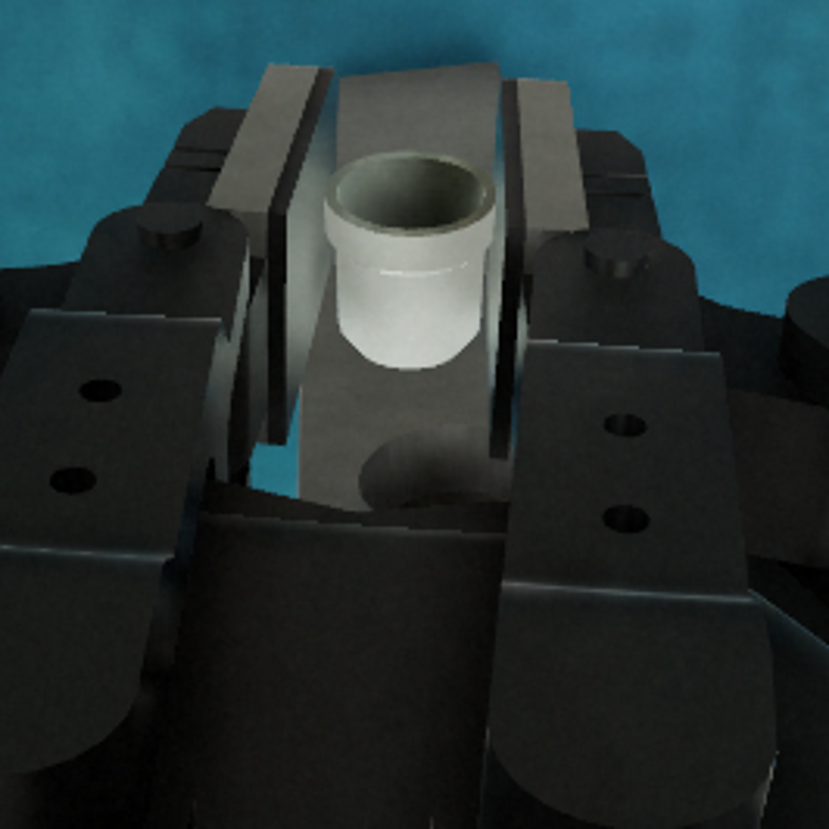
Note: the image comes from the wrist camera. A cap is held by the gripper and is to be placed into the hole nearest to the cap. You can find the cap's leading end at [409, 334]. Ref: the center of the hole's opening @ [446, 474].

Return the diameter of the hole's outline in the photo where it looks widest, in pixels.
177 px
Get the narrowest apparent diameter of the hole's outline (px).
103 px
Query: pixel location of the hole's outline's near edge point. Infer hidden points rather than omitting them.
[453, 528]
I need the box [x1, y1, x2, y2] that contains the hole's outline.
[358, 424, 535, 529]
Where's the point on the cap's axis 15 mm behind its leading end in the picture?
[411, 207]
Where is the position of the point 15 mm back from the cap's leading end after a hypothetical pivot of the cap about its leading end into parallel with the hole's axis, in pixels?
[394, 203]
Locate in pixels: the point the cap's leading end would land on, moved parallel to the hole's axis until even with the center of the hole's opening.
[431, 534]
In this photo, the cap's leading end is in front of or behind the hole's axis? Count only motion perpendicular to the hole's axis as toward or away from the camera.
In front
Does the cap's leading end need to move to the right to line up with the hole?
Yes
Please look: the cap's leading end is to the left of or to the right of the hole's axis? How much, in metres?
Left, 0.0025 m
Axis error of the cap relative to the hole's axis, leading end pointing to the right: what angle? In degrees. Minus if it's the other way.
-6
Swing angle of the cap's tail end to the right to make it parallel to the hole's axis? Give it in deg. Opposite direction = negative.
-6
